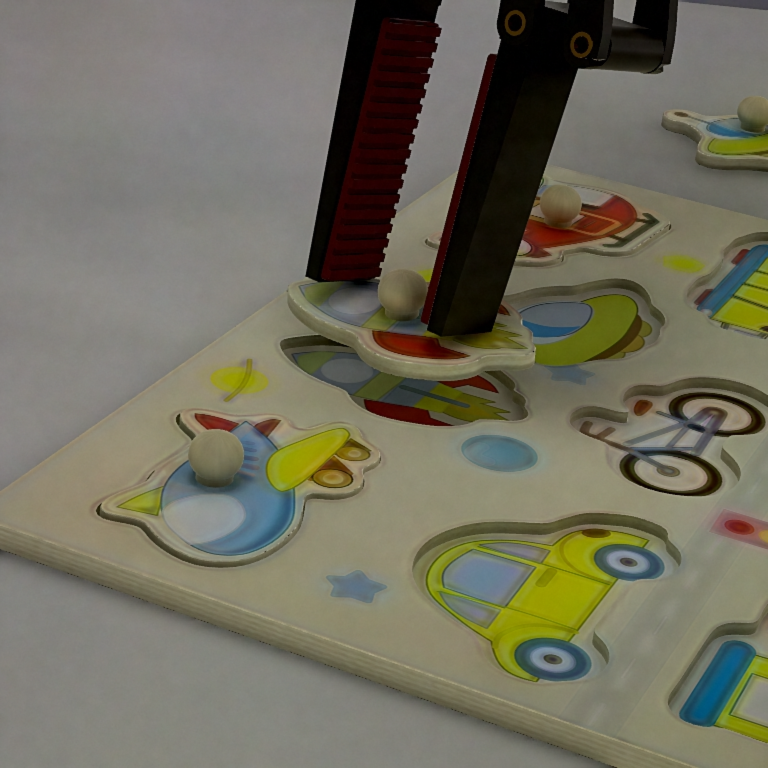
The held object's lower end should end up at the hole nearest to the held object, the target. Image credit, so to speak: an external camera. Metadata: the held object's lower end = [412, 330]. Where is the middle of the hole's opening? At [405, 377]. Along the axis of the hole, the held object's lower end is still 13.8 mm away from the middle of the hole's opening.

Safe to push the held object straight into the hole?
No. Tilt the held object's rear end 3 deg right and 4 deg farther from the camera, pivoting on its leading end. Then slide it straight in.
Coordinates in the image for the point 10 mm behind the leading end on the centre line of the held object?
[414, 296]
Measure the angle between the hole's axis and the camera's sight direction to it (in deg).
64
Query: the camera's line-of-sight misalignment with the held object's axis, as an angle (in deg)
61
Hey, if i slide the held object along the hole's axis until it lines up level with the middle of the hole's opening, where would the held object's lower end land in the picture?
[407, 377]
